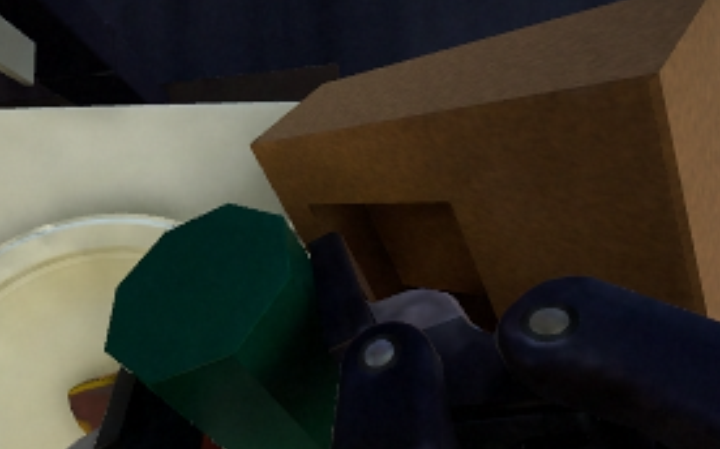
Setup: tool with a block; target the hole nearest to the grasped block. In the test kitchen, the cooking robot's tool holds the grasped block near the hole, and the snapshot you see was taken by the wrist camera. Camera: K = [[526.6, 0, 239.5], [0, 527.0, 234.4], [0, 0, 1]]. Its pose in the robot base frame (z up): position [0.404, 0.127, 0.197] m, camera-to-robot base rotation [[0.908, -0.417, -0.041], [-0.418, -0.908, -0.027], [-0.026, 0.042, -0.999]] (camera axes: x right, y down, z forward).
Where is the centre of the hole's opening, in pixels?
x=403, y=275

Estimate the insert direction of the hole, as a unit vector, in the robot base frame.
[0.83, 0.27, -0.48]

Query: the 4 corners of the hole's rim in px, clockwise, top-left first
x=307, y=204, x=450, y=201, x=512, y=356, x=371, y=325

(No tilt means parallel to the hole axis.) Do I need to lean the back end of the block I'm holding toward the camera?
Yes.

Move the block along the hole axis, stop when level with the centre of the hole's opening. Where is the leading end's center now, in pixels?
x=348, y=215

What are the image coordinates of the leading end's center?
x=296, y=270

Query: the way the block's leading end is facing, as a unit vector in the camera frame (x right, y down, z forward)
[0.60, -0.73, 0.33]

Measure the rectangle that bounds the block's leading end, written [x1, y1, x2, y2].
[223, 200, 362, 335]

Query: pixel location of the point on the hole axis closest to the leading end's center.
x=354, y=335

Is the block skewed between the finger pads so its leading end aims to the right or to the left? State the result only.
Right

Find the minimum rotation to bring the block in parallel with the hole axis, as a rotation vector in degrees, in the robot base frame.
[-6, 5, -7]

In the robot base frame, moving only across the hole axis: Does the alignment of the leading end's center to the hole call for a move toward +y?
No

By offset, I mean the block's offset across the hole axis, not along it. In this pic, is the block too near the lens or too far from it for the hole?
Too near

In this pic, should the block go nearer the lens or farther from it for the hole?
Farther

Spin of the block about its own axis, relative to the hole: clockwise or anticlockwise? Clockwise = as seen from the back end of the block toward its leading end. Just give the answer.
Clockwise

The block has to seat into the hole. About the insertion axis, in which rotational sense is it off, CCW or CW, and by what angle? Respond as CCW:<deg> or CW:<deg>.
CW:11

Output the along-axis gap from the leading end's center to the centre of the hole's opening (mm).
20.1
